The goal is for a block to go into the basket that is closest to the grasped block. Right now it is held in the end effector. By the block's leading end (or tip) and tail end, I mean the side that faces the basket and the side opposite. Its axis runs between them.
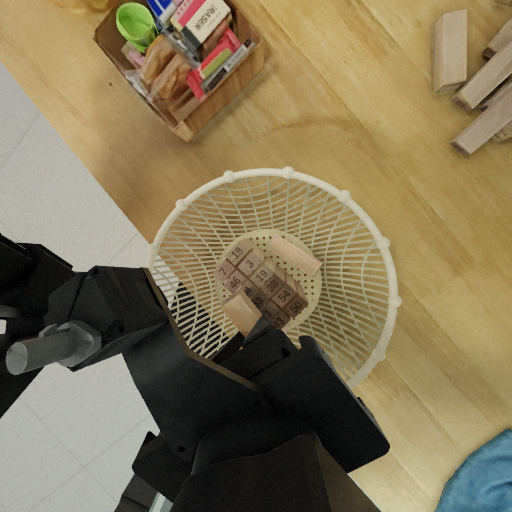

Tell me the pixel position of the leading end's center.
[253, 321]
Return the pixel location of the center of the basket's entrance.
[261, 300]
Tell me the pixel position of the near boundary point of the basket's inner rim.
[297, 176]
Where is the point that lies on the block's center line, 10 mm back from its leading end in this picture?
[253, 326]
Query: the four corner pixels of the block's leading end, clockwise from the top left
[222, 300], [241, 287], [283, 340], [264, 352]
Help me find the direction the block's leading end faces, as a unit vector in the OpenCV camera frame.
[0.02, -0.21, 0.98]
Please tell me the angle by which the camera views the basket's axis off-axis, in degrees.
19.8
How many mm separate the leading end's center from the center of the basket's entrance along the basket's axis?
Hard to tell from this far: about 1 to 22 mm. A closer look would settle it.
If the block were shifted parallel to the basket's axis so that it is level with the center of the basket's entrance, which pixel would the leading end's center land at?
[254, 317]
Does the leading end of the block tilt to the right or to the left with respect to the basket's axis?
Left
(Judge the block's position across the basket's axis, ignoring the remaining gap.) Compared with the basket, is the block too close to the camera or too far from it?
Too far
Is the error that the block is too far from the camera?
Yes
